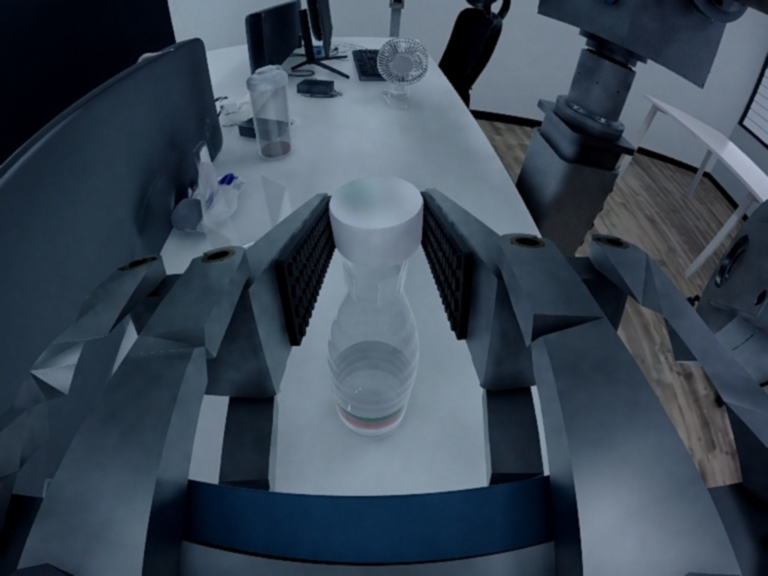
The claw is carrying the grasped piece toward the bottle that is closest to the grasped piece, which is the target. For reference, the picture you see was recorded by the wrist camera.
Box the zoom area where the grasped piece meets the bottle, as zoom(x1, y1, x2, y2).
zoom(280, 130, 470, 320)
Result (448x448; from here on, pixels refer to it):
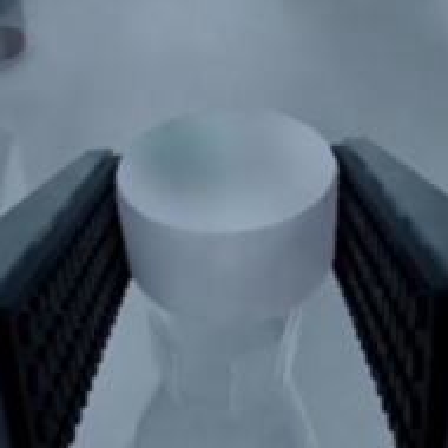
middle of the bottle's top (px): (225, 306)
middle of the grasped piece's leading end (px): (231, 256)
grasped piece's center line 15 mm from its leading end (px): (226, 181)
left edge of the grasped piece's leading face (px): (131, 258)
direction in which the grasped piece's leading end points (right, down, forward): [0.03, 0.64, 0.76]
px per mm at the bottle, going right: 5.5
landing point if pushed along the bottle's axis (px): (227, 322)
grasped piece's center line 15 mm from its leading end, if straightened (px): (235, 183)
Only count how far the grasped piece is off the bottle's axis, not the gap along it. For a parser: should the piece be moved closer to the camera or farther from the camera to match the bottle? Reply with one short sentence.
It should be moved farther from the camera.
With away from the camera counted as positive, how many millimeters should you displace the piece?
4 mm
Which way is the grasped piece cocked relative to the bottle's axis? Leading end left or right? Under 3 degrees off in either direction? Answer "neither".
right
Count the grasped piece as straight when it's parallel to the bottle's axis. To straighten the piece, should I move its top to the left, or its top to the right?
Top to the right
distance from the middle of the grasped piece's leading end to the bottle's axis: 4 mm
